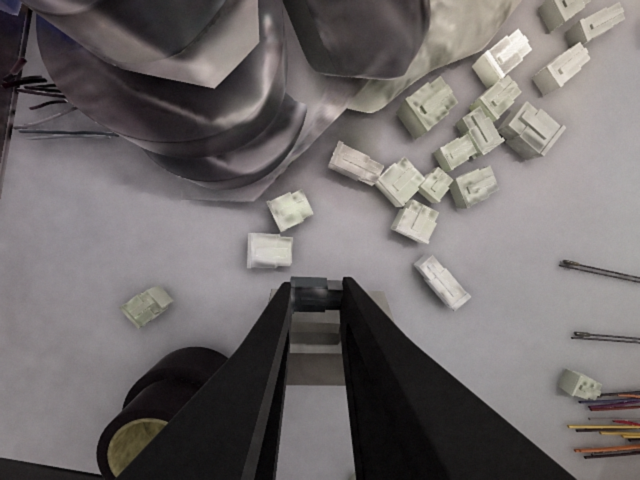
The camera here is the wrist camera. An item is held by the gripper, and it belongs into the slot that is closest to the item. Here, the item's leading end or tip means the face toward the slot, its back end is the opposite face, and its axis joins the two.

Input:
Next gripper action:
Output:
Tilt the item's back end 7° nearer to the camera, pivoting on its leading end. Then slide it straight in.
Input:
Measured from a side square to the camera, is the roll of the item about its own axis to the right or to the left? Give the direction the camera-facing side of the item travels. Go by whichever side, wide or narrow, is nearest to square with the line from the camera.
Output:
Right
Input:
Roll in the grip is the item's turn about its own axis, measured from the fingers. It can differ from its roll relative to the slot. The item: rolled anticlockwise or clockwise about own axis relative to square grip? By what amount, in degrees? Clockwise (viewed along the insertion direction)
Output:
0°
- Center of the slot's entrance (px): [314, 333]
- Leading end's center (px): [315, 307]
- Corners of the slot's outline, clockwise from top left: [288, 322], [340, 322], [342, 344], [285, 344]
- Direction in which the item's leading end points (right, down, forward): [-0.08, 0.88, 0.47]
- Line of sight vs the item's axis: 45°
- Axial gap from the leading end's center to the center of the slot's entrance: 15.7 mm
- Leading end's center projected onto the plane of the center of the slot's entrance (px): [314, 332]
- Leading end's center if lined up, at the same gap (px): [315, 308]
